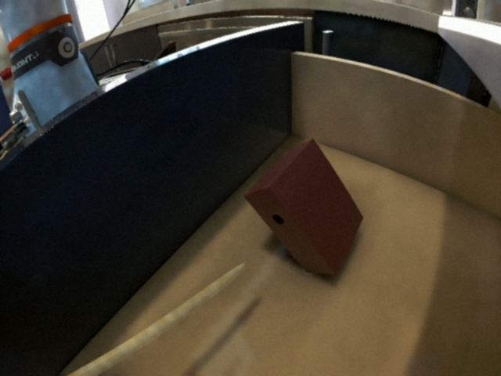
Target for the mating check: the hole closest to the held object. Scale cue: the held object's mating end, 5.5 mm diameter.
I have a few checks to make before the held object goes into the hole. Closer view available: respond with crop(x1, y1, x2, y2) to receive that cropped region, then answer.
crop(170, 200, 310, 340)
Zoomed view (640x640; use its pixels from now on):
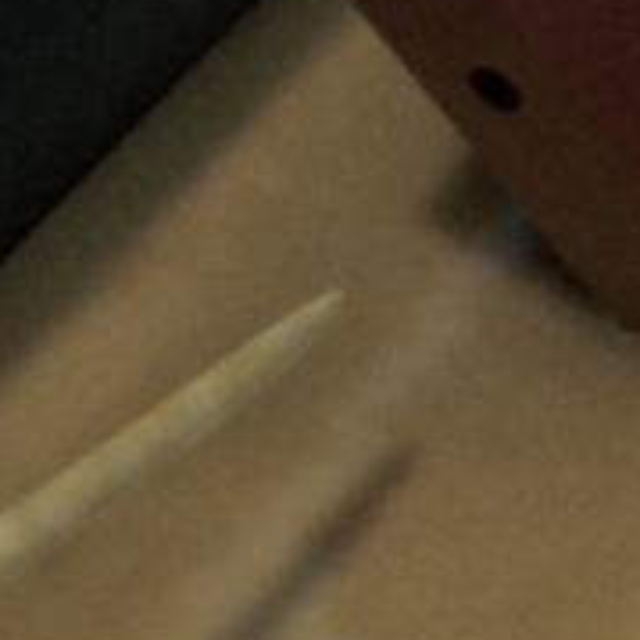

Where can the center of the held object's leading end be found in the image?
[343, 296]

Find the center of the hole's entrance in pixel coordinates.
[494, 89]

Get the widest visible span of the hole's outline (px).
62

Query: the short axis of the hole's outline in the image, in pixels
32

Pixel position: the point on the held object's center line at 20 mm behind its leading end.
[216, 394]

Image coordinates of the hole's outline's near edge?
[504, 76]

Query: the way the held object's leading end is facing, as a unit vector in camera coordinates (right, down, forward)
[0.67, -0.37, 0.64]

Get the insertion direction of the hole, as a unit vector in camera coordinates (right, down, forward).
[0.59, -0.61, 0.53]

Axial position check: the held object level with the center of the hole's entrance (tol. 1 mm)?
No

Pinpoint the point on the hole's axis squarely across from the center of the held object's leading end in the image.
[341, 281]

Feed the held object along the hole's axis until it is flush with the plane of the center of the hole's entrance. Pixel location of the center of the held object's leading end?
[493, 108]

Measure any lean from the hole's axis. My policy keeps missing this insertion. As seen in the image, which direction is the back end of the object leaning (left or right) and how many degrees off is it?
Left, 10.8 degrees

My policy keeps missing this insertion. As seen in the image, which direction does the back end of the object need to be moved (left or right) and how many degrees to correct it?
Right, 10.8 degrees

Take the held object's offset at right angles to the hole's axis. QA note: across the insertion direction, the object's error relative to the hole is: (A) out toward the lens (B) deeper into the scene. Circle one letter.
B

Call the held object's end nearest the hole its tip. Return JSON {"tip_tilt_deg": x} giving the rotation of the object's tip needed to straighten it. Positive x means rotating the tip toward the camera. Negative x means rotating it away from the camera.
{"tip_tilt_deg": 11.9}

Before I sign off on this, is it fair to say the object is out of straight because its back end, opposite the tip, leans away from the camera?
No

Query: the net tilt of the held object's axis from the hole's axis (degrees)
16.1
